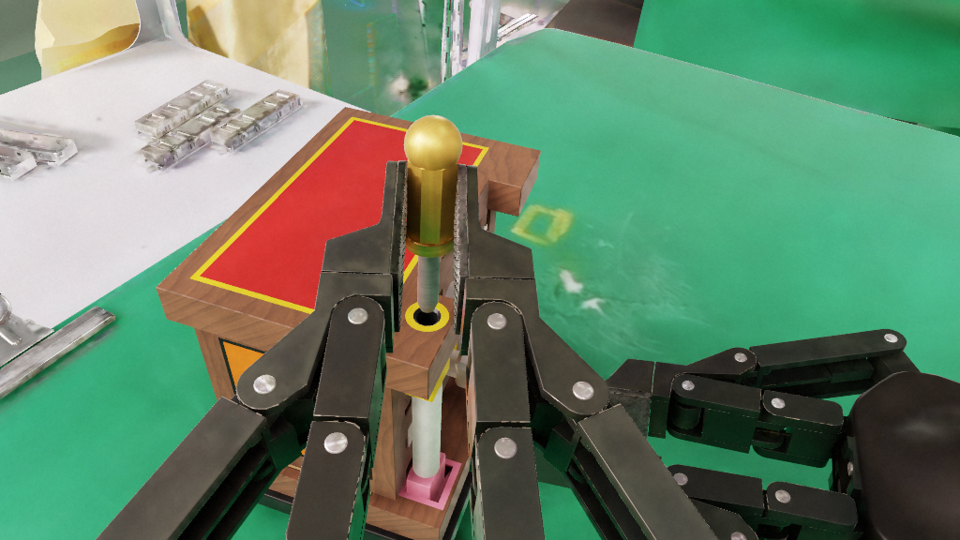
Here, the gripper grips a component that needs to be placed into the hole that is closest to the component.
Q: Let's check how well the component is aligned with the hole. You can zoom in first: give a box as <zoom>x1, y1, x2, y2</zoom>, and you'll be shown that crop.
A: <zoom>340, 210, 480, 350</zoom>
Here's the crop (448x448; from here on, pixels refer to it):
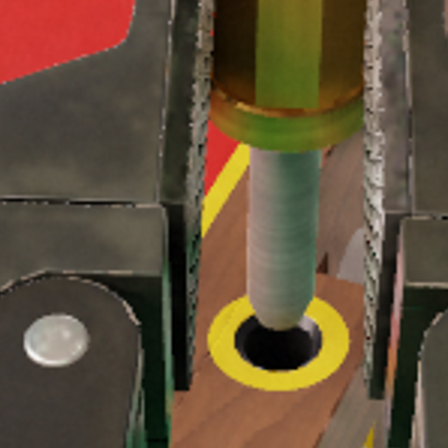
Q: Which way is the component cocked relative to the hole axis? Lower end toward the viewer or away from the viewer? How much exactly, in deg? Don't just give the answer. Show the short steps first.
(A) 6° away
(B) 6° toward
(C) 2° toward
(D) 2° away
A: If it were straight, the component would be seen about 45° from end-on
It's seen about 47° from end-on
Its tail end leans 47 - 45 = 2° away from the viewer, so its lower end points toward the viewer
Answer: C
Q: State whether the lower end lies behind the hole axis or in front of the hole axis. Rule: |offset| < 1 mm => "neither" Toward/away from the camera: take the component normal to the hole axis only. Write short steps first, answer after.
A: Lower end at (279, 316), hole at (278, 339)
Gap along the axis ≈ 5.5 mm
Pushed straight in, it lands at (279, 359)
Its miss has a component of 19.9 px toward the viewer
Scale that way ≈ 7.78 px/mm
Offset = 19.9 / 7.78 = 2.6 mm
Answer: In front
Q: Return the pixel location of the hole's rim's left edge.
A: (239, 338)
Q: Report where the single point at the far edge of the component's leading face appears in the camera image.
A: (279, 297)
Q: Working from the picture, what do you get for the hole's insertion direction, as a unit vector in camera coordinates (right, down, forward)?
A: [-0.06, 0.75, 0.66]
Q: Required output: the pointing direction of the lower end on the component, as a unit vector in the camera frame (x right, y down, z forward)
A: [-0.08, 0.77, 0.63]
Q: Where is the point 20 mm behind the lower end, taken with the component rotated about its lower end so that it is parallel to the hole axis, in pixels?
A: (281, 146)
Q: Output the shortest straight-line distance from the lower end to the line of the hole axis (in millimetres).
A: 2.6 mm
